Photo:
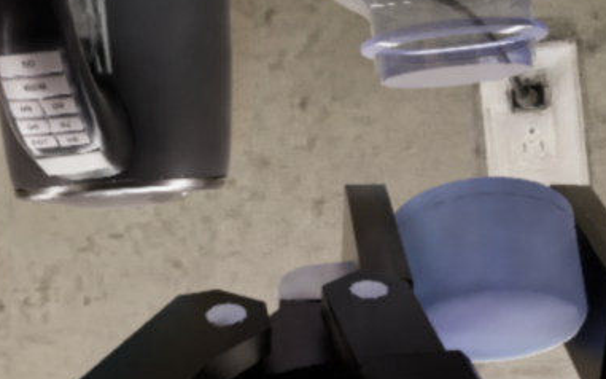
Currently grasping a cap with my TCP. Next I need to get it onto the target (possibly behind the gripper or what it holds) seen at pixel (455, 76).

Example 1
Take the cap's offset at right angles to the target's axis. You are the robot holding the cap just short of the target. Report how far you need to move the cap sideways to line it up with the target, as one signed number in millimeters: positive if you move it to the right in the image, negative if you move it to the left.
-1.7 mm
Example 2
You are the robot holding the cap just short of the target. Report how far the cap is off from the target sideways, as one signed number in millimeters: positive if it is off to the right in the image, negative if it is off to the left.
+1.7 mm
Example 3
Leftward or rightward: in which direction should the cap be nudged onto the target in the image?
Leftward
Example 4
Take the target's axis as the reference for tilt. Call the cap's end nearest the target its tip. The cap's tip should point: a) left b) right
b
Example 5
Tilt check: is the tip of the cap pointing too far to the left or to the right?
left
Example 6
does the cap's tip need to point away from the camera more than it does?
no
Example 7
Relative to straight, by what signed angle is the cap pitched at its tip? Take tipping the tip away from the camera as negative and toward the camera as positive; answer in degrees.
-30.3°
